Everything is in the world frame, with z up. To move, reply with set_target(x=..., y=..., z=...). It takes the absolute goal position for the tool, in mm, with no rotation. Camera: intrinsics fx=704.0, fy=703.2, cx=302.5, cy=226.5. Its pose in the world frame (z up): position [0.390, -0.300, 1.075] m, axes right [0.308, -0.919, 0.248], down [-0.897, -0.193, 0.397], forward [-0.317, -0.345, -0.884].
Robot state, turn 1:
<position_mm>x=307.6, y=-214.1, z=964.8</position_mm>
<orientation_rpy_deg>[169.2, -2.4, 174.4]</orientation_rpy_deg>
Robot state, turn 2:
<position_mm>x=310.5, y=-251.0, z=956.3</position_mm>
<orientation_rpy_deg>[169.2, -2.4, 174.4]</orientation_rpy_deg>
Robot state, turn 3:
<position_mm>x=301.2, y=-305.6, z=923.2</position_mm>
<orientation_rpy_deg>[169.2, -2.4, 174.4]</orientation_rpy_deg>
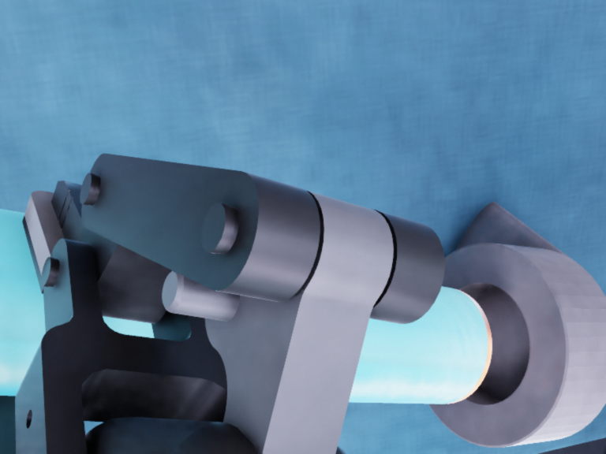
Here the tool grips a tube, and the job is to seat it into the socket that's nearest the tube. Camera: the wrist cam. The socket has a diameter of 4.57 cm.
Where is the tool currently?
x=301.2, y=-305.6, z=923.2
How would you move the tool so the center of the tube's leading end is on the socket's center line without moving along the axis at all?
set_target(x=301.8, y=-305.5, z=923.0)
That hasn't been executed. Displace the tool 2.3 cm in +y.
set_target(x=301.2, y=-282.6, z=923.2)
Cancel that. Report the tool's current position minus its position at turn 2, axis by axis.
x=-9.3, y=-54.6, z=-33.1
